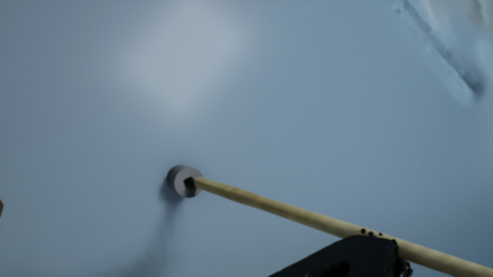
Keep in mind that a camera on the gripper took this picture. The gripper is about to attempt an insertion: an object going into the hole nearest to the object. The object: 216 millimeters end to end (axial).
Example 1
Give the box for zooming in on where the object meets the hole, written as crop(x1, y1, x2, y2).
crop(140, 130, 240, 230)
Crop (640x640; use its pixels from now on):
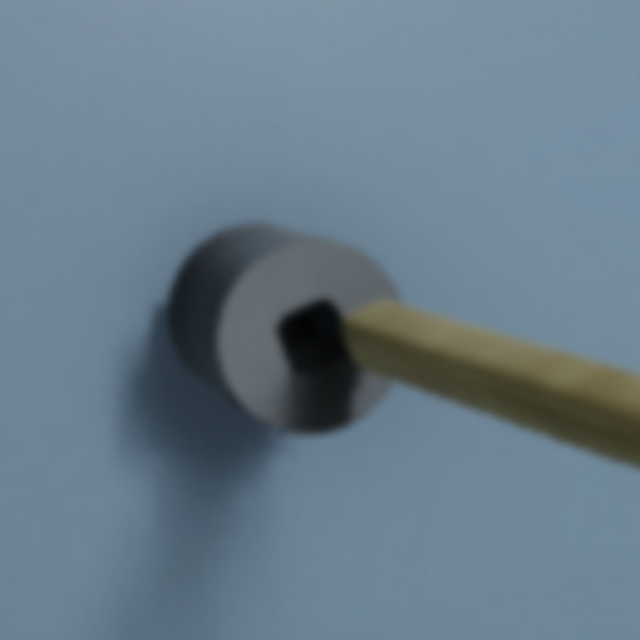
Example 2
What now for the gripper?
Swing the object's tail end 5.5° to the left, pivoting on its leading end. Shift the object 3.9 mm to the left and 1.6 mm toward the bottom of the picture. Then guide it straight in.
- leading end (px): (371, 333)
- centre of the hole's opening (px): (314, 337)
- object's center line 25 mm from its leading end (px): (450, 359)
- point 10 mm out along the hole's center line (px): (333, 345)
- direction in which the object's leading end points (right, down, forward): [-0.46, 0.00, 0.89]
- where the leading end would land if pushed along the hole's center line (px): (346, 322)
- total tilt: 5.6°
